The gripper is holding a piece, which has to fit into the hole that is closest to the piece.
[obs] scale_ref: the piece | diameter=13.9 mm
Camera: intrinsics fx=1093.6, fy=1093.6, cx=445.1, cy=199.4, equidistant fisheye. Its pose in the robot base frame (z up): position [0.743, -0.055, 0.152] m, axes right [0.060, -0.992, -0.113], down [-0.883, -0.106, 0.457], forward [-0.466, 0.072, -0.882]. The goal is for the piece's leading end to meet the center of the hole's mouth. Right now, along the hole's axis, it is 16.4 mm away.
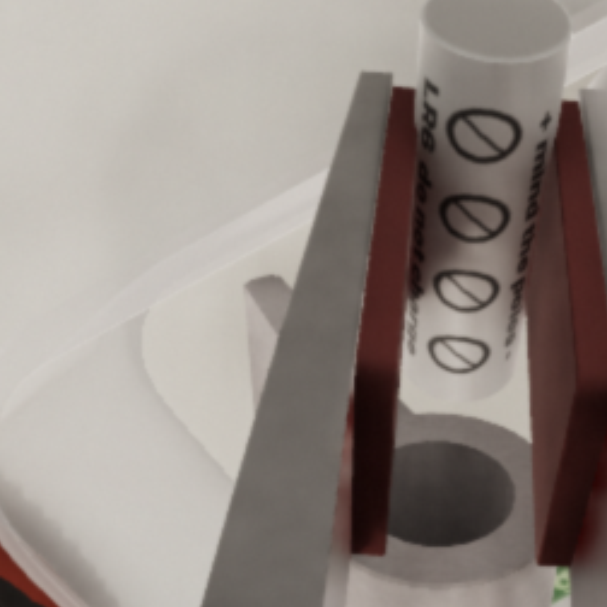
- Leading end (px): (457, 368)
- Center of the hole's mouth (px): (437, 491)
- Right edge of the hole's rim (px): (515, 494)
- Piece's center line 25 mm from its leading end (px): (474, 217)
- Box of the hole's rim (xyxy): [358, 441, 515, 546]
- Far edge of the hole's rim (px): (439, 440)
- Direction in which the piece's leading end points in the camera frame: [-0.07, 0.74, 0.67]
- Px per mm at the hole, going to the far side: 5.3
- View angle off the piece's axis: 39°
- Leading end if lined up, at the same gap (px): (440, 389)
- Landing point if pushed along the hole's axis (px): (452, 469)
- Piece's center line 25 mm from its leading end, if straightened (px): (465, 183)

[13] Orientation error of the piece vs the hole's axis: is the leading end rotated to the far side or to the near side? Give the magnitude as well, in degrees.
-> 14° to the far side

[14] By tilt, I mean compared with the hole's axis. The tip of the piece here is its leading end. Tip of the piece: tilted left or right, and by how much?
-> Left by 2°

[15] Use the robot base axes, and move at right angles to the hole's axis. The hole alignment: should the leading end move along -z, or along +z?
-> +z

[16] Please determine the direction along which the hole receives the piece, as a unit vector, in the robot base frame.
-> [-1.00, -0.03, 0.00]

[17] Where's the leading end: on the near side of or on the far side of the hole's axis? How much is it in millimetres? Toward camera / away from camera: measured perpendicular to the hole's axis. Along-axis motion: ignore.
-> 4.4 mm to the far side

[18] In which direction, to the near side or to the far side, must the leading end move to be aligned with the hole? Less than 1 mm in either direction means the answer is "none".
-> Near side

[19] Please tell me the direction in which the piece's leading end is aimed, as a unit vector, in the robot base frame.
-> [-0.97, 0.03, -0.24]

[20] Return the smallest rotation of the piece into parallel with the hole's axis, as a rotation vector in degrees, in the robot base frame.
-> [0, 14, 4]

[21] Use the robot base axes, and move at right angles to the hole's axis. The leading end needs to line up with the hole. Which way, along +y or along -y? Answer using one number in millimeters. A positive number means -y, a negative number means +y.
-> -1.4
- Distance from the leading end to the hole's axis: 4.7 mm
